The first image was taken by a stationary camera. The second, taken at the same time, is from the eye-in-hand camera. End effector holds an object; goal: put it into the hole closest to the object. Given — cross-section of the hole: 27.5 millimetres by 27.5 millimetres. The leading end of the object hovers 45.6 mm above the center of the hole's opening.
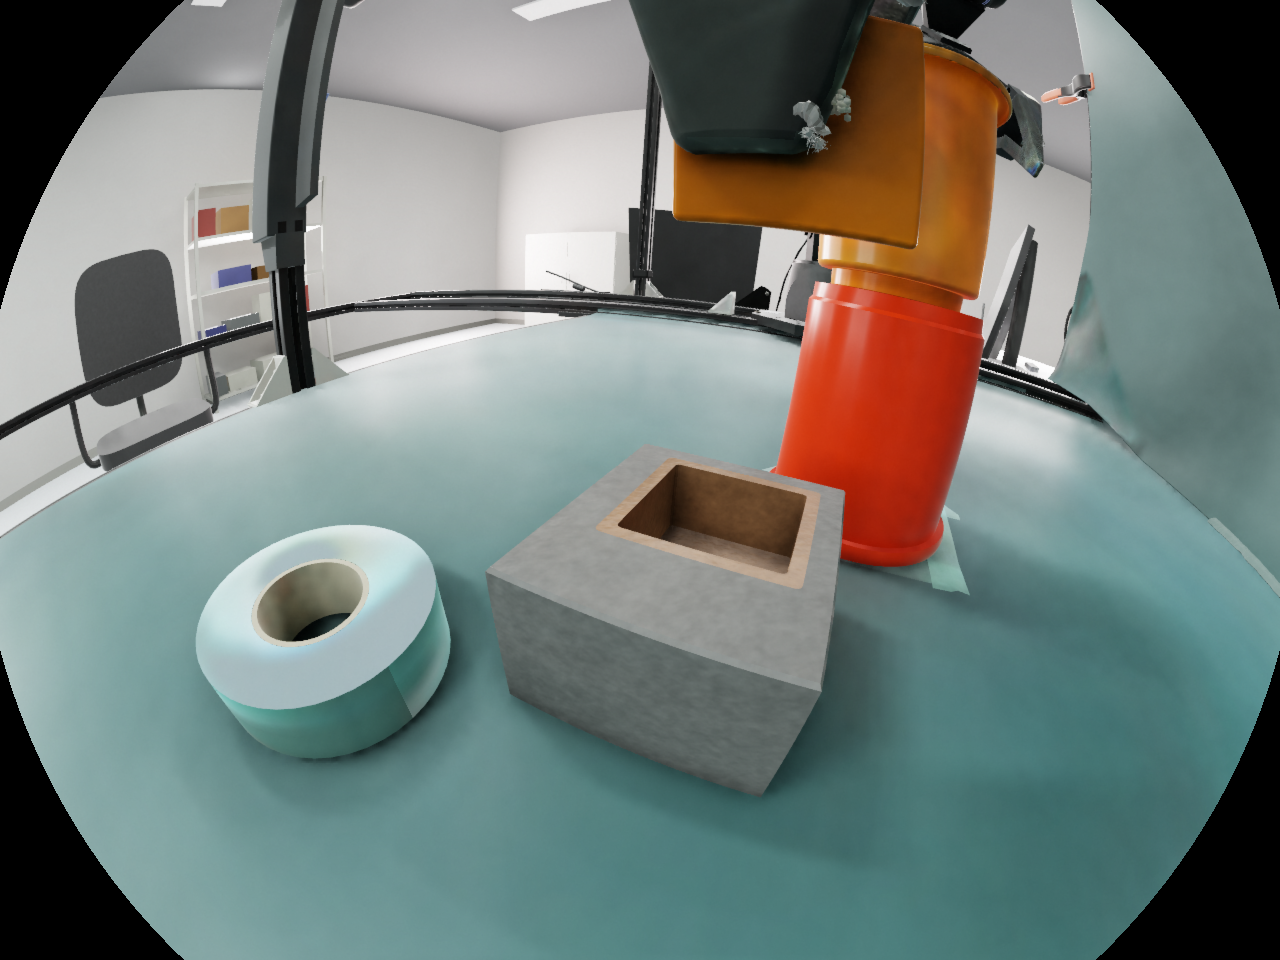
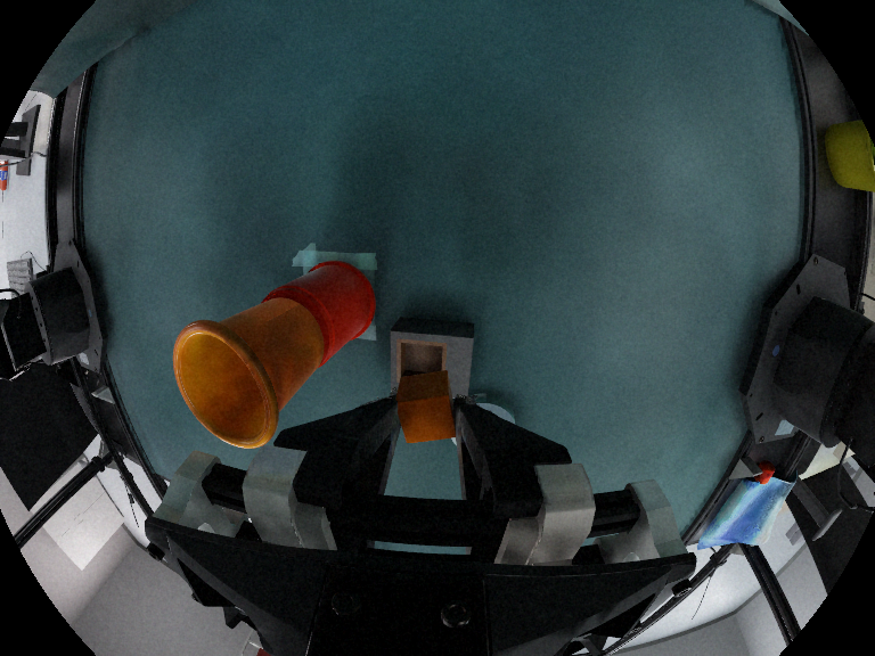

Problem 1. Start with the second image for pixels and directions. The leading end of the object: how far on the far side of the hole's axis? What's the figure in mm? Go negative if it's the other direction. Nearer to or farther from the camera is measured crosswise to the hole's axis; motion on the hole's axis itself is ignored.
-8.3

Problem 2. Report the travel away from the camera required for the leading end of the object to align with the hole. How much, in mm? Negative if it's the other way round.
8.3

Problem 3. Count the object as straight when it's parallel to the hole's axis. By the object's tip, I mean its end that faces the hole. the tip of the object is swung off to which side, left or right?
left

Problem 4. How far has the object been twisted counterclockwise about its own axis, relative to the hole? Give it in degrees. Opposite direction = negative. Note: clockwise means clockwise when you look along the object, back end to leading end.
13

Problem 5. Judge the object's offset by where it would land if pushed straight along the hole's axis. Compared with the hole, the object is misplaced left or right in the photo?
Right

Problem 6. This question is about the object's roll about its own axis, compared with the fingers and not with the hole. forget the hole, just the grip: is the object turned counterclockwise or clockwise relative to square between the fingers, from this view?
counterclockwise
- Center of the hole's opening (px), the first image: (722, 509)
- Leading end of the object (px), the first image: (787, 229)
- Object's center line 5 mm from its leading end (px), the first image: (789, 190)
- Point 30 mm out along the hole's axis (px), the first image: (746, 336)
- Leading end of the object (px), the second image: (428, 393)
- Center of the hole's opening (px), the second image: (421, 363)
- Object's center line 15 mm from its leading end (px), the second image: (427, 409)
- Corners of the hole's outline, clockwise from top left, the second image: (400, 342), (442, 346), (440, 383), (400, 379)
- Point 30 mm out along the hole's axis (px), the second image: (412, 386)
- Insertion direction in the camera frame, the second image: [0.12, -0.33, 0.94]
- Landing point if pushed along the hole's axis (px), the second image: (438, 357)
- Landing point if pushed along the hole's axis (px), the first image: (739, 551)

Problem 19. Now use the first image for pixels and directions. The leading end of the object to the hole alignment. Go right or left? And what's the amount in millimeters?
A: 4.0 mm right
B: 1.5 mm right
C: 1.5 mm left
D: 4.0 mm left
D

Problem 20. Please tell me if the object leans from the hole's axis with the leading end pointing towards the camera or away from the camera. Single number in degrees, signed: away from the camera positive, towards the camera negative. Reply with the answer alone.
6
